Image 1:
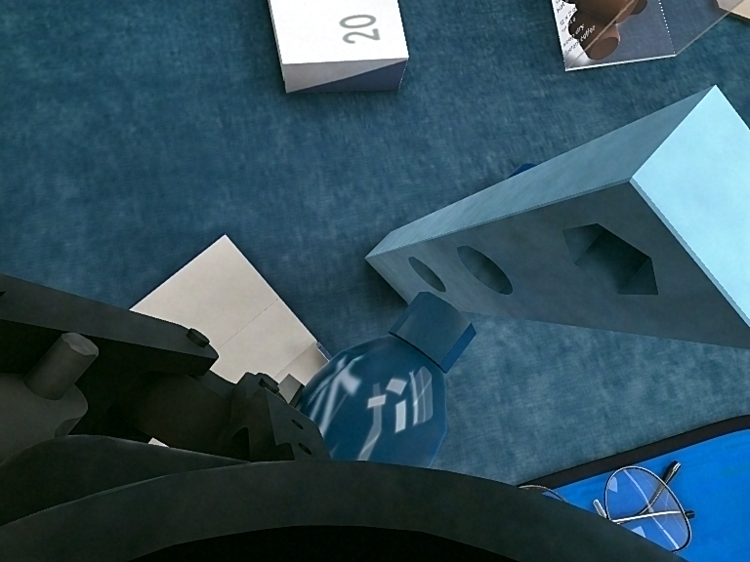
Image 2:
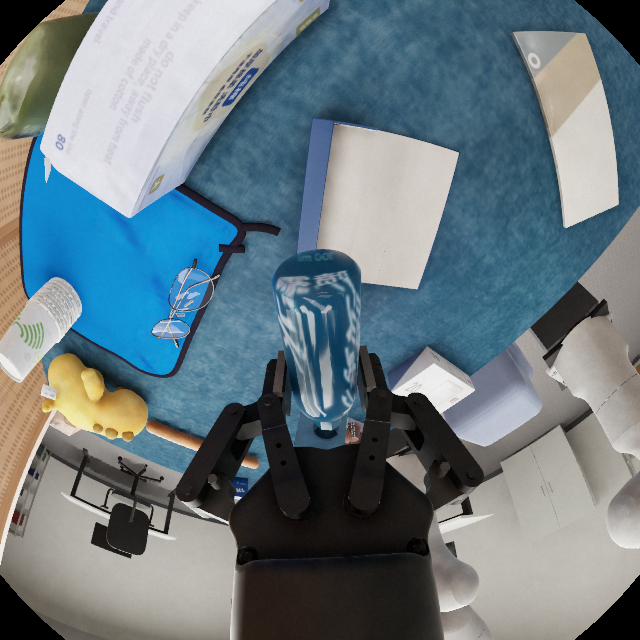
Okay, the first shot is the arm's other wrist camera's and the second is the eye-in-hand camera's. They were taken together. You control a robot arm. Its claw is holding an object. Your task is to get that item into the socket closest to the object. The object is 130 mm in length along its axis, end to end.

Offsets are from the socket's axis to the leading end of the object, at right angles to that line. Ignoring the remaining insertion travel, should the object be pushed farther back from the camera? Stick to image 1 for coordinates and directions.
Yes.
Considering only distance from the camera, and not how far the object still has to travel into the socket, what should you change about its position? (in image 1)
Move it farther from the camera
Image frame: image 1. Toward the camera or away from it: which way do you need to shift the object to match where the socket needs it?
Away
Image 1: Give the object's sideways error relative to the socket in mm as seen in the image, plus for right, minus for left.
+0.7 mm
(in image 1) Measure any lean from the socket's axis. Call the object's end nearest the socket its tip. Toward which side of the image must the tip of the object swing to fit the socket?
Right
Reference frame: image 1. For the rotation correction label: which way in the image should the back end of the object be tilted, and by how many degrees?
Left, 6°
